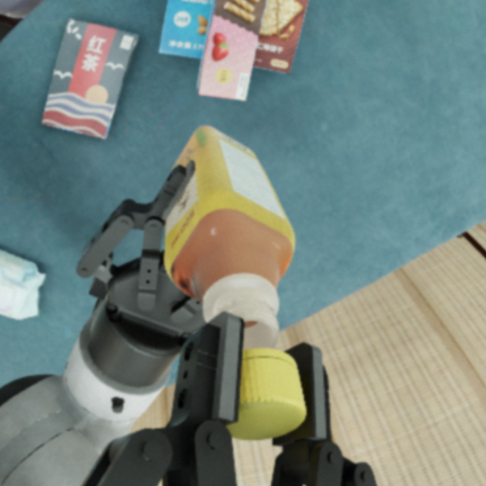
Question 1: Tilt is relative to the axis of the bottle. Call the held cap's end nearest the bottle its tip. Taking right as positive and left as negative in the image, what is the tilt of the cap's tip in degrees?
4°
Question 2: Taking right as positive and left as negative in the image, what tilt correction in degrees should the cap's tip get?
-4°
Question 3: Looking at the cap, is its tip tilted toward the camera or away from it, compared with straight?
toward
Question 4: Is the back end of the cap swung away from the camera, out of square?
Yes
